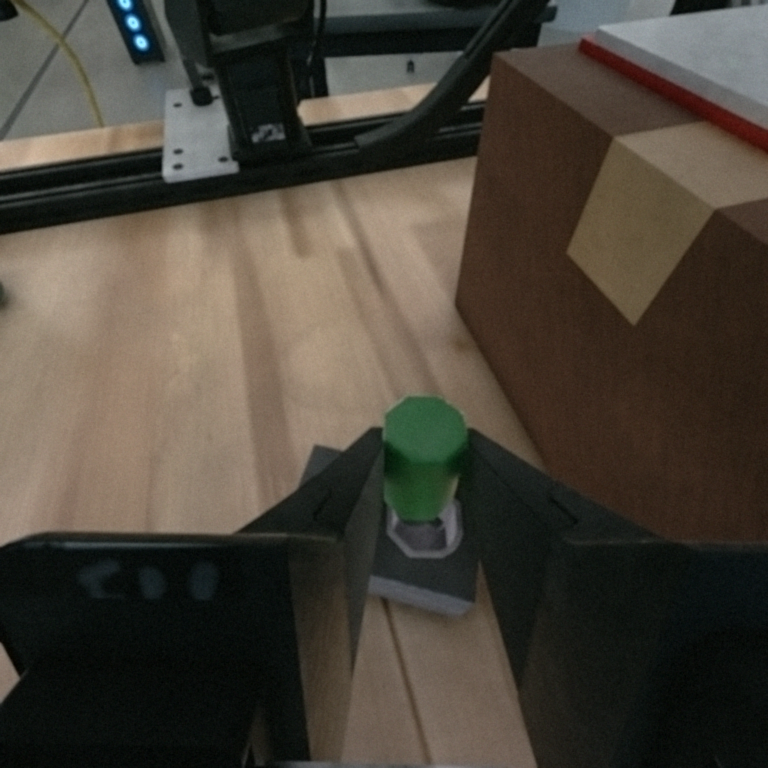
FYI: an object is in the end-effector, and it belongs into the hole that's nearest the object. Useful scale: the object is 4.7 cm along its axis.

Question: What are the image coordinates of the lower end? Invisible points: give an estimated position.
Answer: [414, 508]
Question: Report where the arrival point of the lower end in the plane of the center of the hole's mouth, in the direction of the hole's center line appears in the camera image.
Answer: [414, 511]
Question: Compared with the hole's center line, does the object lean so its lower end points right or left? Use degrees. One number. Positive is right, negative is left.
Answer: 0
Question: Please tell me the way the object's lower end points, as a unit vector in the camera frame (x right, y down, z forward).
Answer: [0.00, 0.66, 0.75]
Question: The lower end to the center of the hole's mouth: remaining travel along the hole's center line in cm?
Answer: 0.33 cm
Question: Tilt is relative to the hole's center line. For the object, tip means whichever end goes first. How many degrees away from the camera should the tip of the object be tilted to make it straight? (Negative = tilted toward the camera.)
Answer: 6°
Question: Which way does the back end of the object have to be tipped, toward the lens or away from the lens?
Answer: Toward the lens
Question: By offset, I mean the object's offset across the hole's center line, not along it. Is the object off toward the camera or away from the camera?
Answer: away from the camera
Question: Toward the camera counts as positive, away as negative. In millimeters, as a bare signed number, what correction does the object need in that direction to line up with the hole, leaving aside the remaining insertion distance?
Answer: 1.4
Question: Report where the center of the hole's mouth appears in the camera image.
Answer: [424, 517]
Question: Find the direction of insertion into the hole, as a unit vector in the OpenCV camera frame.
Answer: [0.03, 0.58, 0.81]
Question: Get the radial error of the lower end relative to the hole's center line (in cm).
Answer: 0.37
